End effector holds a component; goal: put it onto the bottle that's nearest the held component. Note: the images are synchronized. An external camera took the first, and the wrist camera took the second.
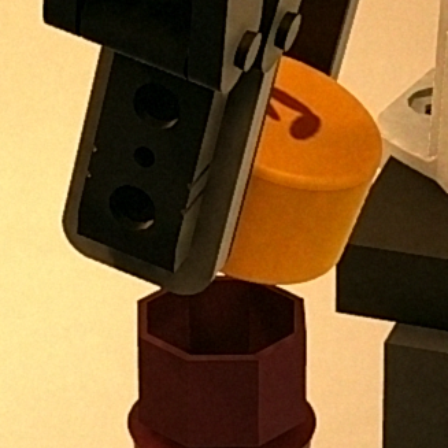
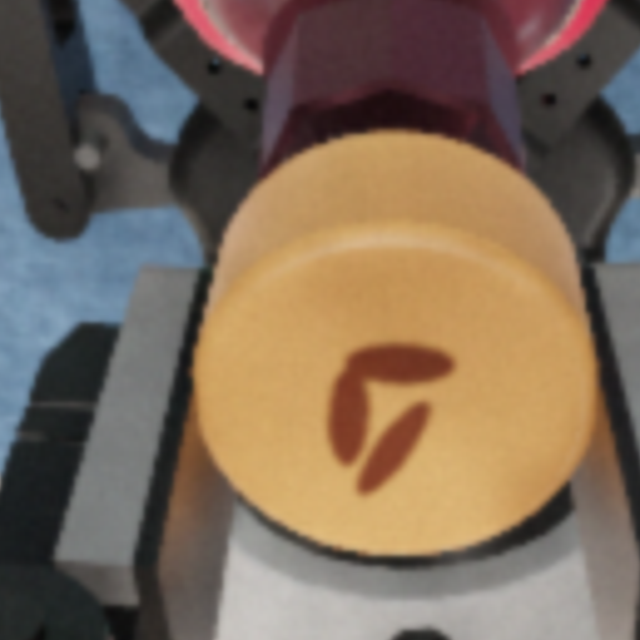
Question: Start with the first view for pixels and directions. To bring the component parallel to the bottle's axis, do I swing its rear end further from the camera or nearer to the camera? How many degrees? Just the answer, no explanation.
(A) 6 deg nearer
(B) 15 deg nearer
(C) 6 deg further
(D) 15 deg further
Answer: C
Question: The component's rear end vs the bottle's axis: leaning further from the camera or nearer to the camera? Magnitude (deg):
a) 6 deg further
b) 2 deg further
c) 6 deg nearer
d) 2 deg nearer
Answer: c
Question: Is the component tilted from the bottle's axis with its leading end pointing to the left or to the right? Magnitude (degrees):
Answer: 20 deg left
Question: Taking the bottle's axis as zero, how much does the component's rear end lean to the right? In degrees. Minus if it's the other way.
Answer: 20
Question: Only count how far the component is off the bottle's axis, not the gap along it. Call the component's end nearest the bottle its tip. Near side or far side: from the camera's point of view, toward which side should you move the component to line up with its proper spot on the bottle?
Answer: Far side
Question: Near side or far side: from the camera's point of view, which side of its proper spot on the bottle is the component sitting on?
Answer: Near side
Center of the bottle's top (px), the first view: (221, 316)
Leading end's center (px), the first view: (236, 214)
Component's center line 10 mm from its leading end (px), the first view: (261, 157)
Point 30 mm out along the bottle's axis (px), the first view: (220, 125)
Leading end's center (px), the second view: (397, 294)
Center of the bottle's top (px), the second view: (392, 177)
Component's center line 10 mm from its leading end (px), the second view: (396, 354)
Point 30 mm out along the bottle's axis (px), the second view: (398, 436)
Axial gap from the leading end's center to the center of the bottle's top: 16.9 mm
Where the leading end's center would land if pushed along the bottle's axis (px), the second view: (394, 158)
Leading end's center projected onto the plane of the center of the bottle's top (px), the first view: (237, 320)
